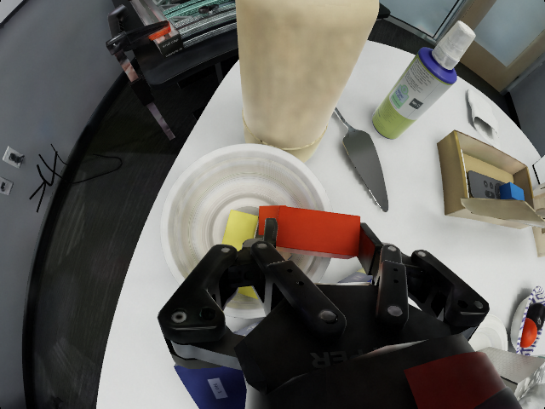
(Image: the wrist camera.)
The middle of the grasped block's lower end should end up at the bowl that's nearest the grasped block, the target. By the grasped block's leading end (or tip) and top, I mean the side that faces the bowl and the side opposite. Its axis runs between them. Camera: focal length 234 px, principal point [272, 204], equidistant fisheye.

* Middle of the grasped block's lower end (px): [314, 237]
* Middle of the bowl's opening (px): [246, 225]
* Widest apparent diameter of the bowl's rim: 159 px
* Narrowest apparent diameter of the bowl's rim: 156 px
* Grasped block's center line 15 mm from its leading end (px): [316, 233]

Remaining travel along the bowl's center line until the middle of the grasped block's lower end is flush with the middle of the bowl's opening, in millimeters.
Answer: Unclear from nearly end-on: roughly 0 to 18 mm. A look from the side would help.
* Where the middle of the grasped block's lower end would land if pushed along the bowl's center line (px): [310, 239]
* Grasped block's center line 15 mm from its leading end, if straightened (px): [318, 235]

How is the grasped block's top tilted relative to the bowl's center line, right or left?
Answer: Left

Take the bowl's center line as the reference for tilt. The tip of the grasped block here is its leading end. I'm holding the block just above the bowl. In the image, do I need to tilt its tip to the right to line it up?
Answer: No

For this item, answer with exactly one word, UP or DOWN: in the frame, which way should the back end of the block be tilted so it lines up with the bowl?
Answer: DOWN

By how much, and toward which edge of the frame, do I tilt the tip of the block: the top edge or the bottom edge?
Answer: 5° toward the top edge

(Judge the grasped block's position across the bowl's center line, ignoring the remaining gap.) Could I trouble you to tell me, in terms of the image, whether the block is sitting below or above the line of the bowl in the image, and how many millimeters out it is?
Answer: Below, 11.4 mm

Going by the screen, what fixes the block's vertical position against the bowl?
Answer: Bring it higher
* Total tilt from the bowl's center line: 8°
